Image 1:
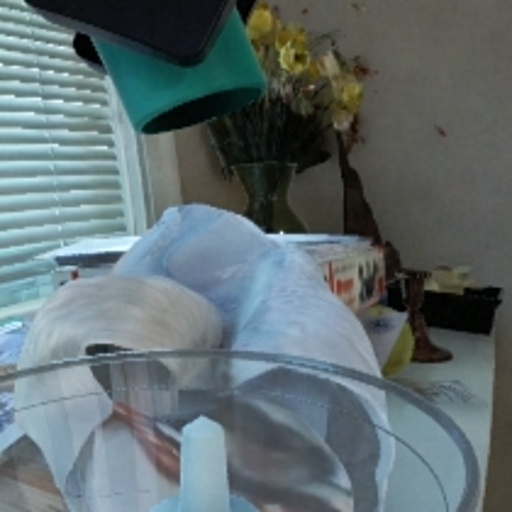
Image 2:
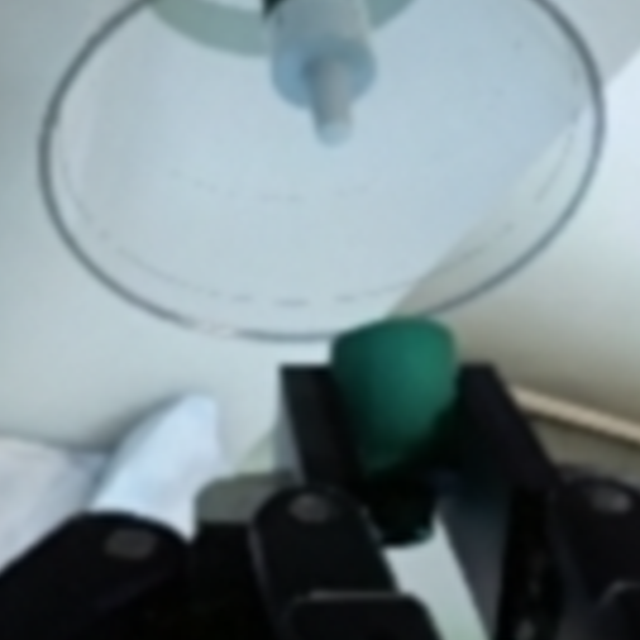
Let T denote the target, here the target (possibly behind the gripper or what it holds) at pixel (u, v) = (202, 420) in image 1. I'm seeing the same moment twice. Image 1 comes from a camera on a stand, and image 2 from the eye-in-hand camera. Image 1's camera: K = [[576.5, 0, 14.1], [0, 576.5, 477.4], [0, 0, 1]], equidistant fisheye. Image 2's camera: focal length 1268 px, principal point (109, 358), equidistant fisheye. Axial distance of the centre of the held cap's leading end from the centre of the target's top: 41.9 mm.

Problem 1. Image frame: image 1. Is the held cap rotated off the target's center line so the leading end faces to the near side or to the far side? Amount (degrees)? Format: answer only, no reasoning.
4° to the near side

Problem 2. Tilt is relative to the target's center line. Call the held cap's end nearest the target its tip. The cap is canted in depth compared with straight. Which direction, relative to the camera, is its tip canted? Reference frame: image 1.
Toward the camera
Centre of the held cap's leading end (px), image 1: (202, 113)
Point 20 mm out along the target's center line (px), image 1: (194, 278)
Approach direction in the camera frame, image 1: [0.14, 0.91, 0.40]
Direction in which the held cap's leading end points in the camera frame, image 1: [0.32, 0.91, 0.25]
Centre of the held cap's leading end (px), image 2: (390, 341)
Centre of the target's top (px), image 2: (336, 140)
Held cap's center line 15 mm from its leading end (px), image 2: (394, 446)
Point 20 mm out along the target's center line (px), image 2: (353, 235)
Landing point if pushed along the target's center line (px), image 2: (350, 124)
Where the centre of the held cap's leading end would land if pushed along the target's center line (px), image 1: (226, 424)

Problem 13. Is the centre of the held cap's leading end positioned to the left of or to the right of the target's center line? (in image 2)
Right

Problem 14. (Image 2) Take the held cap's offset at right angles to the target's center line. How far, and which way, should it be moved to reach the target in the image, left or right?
2.7 mm left

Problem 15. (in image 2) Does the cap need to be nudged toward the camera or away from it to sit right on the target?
Away from it

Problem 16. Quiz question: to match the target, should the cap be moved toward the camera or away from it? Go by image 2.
Away from it
